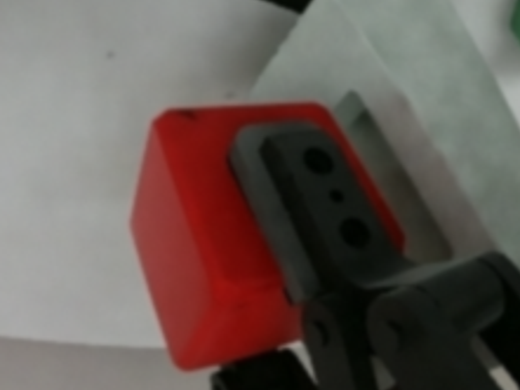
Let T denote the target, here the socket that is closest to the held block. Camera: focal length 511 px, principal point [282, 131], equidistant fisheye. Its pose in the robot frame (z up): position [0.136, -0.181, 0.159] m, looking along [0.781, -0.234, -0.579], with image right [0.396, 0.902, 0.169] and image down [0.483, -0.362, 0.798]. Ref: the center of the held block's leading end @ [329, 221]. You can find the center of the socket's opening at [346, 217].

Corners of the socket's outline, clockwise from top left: [353, 86], [457, 257], [337, 327], [265, 186]
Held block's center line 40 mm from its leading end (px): [191, 246]
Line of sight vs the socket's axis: 46 deg
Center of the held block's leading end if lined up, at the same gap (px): [328, 222]
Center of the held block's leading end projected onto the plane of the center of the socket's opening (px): [346, 216]
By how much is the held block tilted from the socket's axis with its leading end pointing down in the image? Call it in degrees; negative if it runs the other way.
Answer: 5
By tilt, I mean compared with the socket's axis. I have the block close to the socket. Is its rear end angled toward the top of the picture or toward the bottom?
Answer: Top
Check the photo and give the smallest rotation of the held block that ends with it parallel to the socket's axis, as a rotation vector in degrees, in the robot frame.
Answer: [-5, 4, -5]
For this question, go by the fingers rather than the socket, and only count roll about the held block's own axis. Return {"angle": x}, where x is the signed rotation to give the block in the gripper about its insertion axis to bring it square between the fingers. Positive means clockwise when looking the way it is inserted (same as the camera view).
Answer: {"angle": 7}
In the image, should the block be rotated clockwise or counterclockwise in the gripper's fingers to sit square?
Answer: clockwise
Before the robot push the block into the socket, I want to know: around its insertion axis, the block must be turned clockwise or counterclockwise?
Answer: Clockwise
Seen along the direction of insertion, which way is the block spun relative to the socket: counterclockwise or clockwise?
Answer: It's spun counterclockwise.
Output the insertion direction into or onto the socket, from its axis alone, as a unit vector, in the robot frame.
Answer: [0.75, 0.58, -0.31]
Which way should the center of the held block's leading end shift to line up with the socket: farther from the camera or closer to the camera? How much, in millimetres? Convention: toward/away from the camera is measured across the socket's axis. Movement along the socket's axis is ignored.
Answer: Farther, 0.4 mm
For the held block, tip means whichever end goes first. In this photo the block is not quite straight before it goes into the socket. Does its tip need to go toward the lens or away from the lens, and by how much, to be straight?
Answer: Away from the lens, 7°
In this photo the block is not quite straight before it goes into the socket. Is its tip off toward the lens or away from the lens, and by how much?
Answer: Toward the lens, 7°
